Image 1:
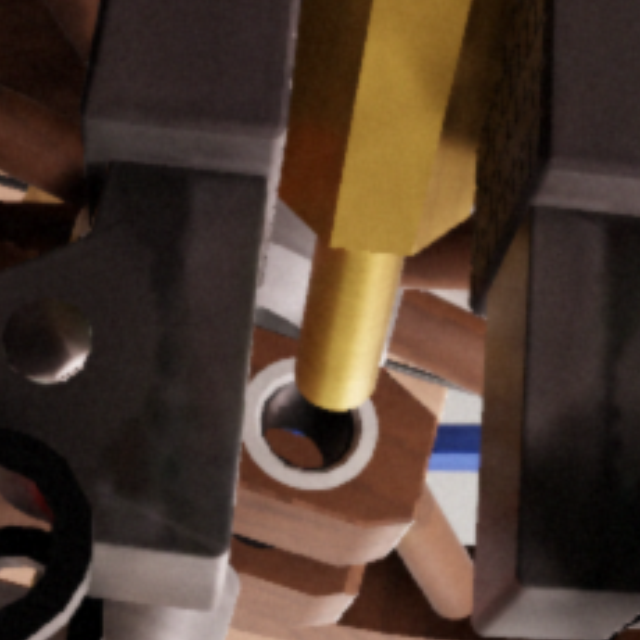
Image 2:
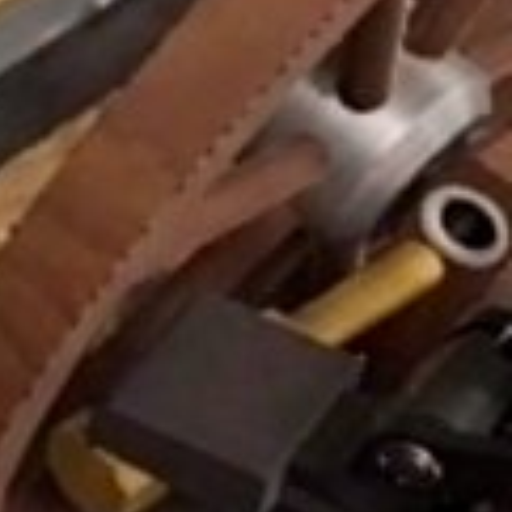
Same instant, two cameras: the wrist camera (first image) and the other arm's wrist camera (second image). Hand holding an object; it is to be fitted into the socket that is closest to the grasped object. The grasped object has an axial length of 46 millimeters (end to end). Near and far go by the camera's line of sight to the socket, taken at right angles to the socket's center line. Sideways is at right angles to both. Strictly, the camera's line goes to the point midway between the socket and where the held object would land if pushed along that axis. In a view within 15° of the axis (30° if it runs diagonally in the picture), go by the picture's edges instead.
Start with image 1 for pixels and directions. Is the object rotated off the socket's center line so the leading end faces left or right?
Right
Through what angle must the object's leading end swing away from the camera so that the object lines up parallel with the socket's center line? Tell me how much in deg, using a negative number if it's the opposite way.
4.7
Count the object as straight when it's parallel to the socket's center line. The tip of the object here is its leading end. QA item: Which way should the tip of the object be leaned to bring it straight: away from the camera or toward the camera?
The tip should be leaned 4.7° away from the camera.
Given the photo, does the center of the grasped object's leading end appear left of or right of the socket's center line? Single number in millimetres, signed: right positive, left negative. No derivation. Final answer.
0.3
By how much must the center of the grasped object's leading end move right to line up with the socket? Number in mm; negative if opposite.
-0.3
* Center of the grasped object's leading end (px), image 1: [333, 382]
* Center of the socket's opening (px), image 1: [308, 423]
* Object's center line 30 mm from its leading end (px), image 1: [399, 49]
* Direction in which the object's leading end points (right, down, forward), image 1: [-0.13, 0.64, 0.76]
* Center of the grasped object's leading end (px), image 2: [427, 258]
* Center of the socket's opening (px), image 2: [465, 226]
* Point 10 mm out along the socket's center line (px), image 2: [407, 270]
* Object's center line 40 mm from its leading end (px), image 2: [130, 447]
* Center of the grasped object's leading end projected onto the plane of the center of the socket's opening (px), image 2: [469, 226]
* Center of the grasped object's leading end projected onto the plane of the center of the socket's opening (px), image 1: [310, 428]
